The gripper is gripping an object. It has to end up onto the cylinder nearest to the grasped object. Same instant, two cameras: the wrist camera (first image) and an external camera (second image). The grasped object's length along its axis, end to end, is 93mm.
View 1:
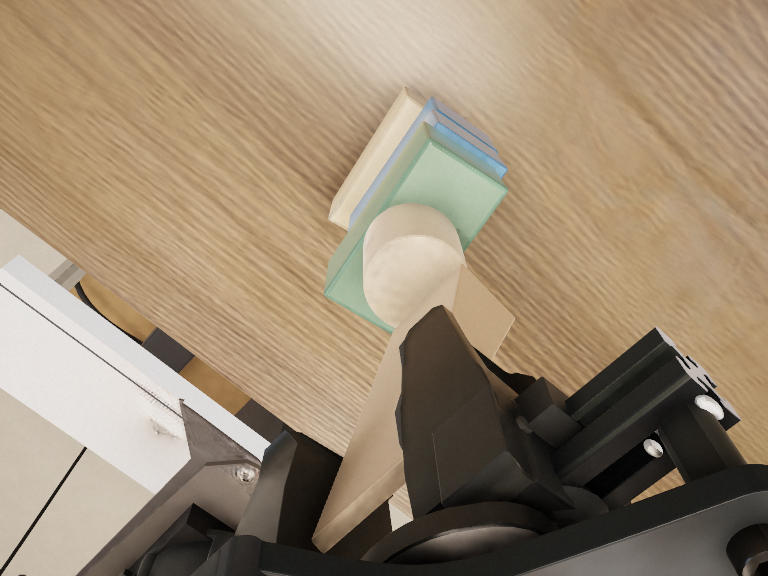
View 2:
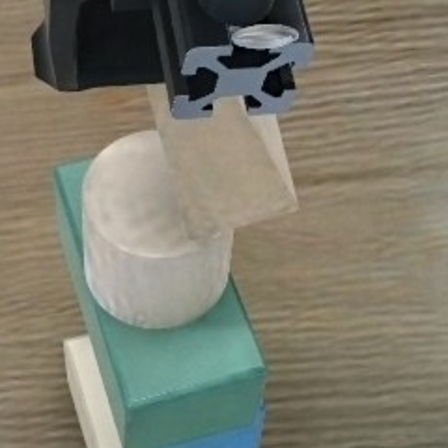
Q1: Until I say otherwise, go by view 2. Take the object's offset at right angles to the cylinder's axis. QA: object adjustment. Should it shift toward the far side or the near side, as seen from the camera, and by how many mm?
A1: Near side, 2.9 mm
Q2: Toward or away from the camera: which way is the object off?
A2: Away from the camera
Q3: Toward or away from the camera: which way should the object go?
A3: Toward the camera
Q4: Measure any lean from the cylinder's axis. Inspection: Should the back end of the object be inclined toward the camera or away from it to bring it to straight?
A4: The back end should be inclined 7° away from the camera.
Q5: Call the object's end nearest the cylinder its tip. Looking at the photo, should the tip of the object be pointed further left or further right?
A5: It should be pointed further left.
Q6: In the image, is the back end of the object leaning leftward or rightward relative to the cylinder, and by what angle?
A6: Leftward, 14°
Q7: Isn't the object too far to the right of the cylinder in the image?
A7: Yes
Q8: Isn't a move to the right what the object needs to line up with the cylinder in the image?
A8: No
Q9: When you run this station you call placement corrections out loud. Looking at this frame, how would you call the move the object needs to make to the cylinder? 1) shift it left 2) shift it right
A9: 1
